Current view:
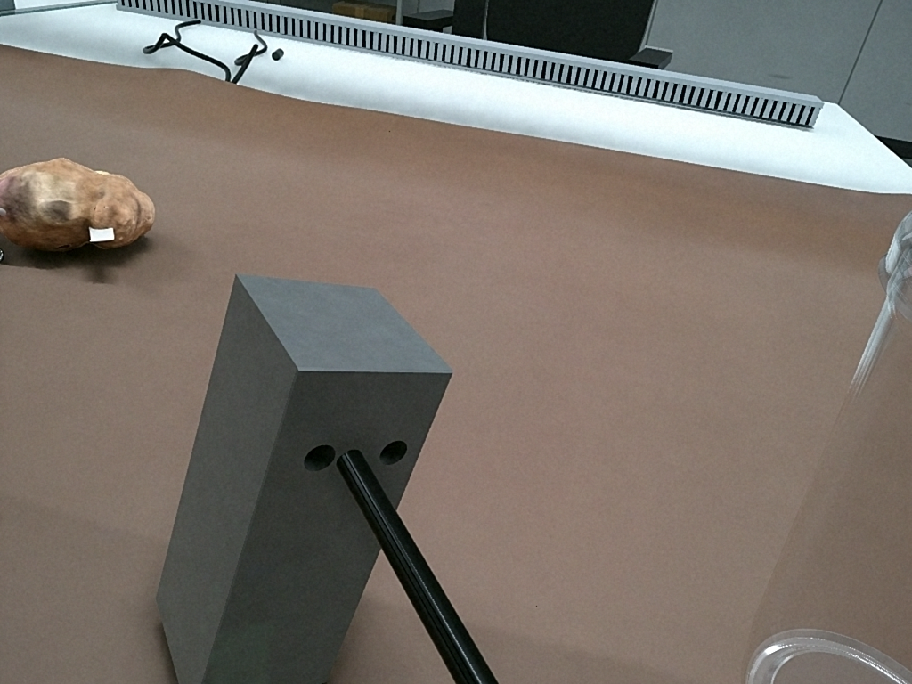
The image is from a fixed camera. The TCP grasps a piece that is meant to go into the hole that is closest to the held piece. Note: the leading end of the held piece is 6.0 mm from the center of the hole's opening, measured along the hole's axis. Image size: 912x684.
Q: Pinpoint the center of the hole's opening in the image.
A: (319, 458)
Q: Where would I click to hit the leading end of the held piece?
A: (349, 459)
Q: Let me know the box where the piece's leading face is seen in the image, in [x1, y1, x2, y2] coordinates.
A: [336, 449, 362, 470]
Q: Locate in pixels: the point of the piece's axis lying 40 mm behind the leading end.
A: (443, 625)
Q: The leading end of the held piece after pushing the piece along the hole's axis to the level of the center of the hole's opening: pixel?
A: (337, 441)
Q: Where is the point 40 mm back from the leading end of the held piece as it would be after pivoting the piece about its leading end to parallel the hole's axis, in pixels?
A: (448, 613)
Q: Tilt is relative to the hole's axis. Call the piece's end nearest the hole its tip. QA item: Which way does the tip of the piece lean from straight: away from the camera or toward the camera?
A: The tip leans 4° toward the camera.
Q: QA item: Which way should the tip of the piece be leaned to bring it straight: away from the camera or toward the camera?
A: The tip should be leaned 4° away from the camera.
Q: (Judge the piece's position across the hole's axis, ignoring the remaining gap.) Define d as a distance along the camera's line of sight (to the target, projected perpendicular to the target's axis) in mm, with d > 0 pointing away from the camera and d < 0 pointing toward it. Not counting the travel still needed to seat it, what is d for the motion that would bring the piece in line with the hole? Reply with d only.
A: 1.4
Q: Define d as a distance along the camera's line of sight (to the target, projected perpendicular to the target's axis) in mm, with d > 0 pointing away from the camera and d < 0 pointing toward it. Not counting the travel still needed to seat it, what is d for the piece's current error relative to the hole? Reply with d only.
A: -1.4
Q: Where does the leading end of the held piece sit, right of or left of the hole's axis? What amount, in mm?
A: right, 4.9 mm
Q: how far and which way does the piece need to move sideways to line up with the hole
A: 4.9 mm left
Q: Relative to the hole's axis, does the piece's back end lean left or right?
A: left
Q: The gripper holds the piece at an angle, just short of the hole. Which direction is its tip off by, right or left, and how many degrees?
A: Right, 2 degrees
